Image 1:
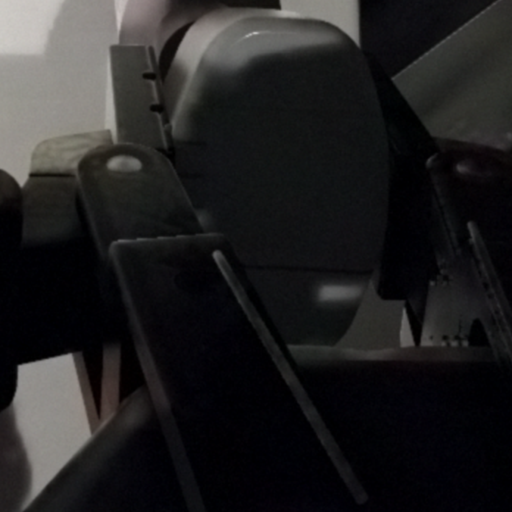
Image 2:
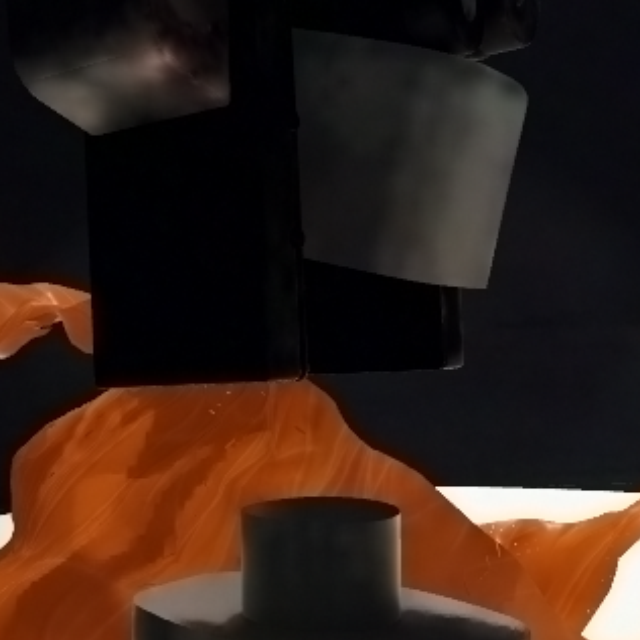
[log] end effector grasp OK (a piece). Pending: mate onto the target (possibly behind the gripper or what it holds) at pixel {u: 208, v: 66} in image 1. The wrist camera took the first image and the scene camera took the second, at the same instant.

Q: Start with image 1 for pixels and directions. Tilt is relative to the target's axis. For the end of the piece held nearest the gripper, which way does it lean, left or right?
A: right
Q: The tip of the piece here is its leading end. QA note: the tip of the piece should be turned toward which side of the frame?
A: Right
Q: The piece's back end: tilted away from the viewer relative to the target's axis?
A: No
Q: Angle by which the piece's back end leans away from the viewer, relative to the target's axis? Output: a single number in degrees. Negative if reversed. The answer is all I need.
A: -12
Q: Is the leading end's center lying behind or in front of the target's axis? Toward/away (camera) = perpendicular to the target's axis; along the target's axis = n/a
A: Behind
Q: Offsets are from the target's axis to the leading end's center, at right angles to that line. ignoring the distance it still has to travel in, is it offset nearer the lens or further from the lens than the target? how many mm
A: further from the lens, 4.1 mm
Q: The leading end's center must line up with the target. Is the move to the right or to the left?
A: Left
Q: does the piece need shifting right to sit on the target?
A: no
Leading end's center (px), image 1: (249, 156)
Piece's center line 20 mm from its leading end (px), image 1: (278, 189)
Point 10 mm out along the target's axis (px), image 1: (215, 87)
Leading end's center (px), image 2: (282, 247)
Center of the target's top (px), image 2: (320, 507)
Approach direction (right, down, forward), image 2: [0.00, 1.00, 0.00]
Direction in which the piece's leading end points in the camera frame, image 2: [-0.18, 0.97, 0.16]
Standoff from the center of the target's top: 29.4 mm
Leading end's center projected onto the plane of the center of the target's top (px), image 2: (282, 508)
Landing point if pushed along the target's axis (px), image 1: (224, 83)
